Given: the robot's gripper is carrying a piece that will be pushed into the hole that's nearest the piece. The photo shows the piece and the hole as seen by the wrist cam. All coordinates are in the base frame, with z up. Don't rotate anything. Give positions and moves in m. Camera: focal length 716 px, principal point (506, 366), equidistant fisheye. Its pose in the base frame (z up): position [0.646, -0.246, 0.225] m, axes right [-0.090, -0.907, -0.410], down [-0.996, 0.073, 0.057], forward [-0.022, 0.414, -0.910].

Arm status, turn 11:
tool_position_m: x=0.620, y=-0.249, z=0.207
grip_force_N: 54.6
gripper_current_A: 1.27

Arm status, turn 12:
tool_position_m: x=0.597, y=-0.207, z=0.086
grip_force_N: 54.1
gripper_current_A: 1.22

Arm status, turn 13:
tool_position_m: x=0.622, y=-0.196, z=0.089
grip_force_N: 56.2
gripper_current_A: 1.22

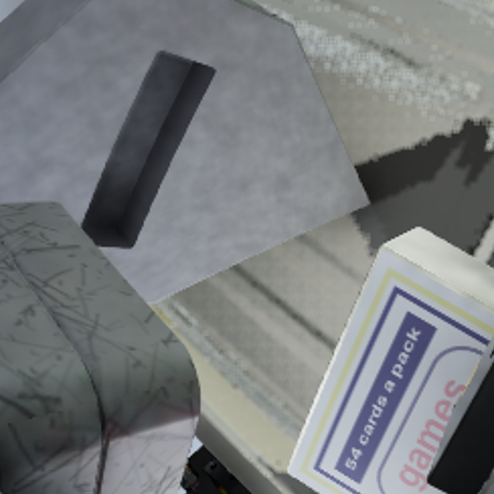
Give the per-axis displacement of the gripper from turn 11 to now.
x=0.002, y=0.053, z=-0.118
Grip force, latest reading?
56.2 N
